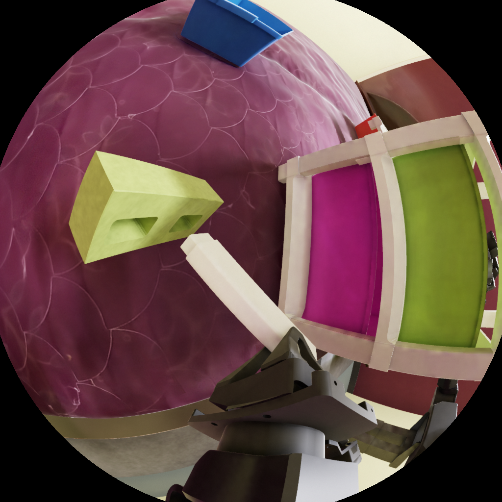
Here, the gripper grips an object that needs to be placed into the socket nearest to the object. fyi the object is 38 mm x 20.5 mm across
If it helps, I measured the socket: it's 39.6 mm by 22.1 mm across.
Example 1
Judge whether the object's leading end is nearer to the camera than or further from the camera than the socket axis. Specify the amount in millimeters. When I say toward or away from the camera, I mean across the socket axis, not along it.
Can't tell exactly from this view: somewhere between 6.0 mm nearer and 6.0 mm further. I'd look again from closer, or from another side.
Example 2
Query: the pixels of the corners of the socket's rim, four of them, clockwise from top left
[181, 215], [203, 214], [190, 229], [167, 233]
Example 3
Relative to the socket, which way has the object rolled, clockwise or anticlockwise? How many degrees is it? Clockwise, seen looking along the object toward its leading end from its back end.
2° clockwise
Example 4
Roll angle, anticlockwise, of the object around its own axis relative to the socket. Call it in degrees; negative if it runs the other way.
-2
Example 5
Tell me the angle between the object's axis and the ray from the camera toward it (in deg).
72
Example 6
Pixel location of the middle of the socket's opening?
[186, 223]
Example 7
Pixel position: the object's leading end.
[195, 239]
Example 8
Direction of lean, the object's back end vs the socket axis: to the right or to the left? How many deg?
1° right
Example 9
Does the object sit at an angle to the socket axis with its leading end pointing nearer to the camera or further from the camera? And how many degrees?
4° further
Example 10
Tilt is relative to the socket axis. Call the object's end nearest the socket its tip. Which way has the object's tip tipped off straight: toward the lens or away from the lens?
Away from the lens, by 4°.
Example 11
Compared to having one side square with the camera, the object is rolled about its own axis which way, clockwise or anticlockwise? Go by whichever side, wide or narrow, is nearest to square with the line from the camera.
Anticlockwise
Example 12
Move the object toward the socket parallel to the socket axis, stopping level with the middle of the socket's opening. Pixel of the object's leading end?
[183, 225]
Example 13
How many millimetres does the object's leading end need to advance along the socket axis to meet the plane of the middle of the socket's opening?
18.0 mm
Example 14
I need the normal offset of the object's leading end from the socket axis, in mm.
3.5
